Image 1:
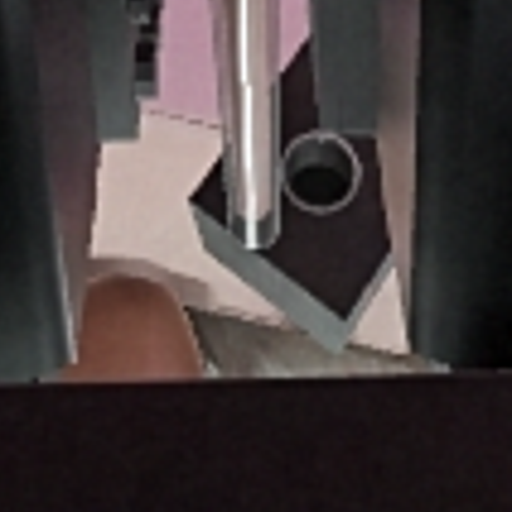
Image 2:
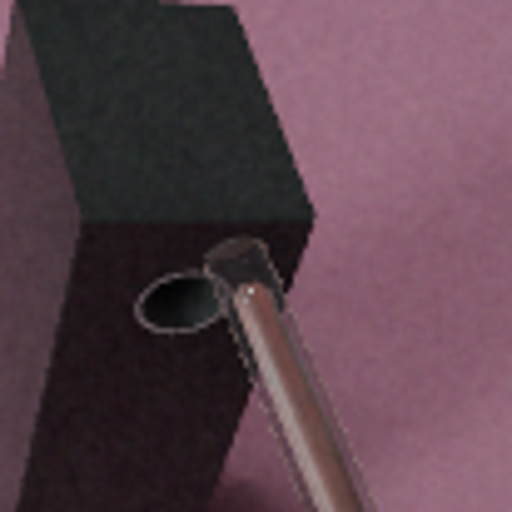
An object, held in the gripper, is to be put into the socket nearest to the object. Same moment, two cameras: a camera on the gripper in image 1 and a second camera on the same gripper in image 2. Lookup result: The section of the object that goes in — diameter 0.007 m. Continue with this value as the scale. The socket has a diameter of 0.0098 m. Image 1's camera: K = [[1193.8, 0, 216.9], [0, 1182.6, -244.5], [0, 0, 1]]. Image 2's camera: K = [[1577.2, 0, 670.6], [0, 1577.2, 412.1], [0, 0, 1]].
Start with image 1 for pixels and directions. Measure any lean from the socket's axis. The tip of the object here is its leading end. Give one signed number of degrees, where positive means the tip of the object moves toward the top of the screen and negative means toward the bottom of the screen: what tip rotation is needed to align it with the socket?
18

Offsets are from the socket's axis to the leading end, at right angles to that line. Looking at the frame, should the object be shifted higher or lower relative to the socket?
Higher

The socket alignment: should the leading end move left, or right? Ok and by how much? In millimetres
right, 9.2 mm

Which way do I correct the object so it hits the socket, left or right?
right
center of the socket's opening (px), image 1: [319, 171]
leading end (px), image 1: [254, 229]
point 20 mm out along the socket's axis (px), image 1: [322, 131]
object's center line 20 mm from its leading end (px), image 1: [250, 146]
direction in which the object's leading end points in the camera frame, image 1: [0.04, 0.77, 0.63]
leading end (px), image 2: [231, 248]
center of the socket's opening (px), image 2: [184, 303]
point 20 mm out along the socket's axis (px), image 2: [228, 439]
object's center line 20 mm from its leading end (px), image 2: [298, 406]
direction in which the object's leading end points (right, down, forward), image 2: [-0.42, -0.89, 0.18]
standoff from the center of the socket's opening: 2.3 mm
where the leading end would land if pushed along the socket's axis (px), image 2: [226, 233]
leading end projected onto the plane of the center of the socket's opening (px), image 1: [255, 232]
